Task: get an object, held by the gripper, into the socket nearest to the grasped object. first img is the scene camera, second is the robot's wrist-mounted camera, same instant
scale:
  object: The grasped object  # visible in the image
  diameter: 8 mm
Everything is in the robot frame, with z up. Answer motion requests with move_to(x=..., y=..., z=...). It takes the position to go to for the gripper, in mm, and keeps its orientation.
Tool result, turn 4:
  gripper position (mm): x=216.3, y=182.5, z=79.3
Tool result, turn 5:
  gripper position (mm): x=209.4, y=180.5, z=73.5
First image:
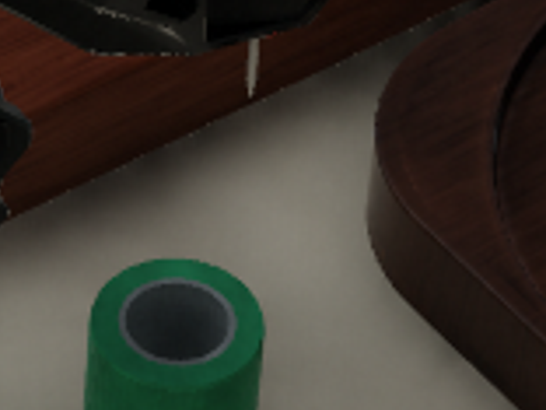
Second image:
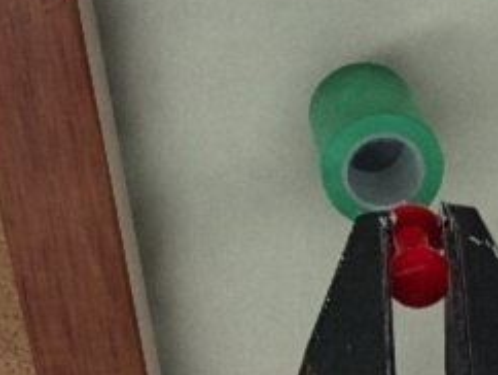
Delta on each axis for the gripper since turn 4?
x=-6.9, y=-2.0, z=-5.8
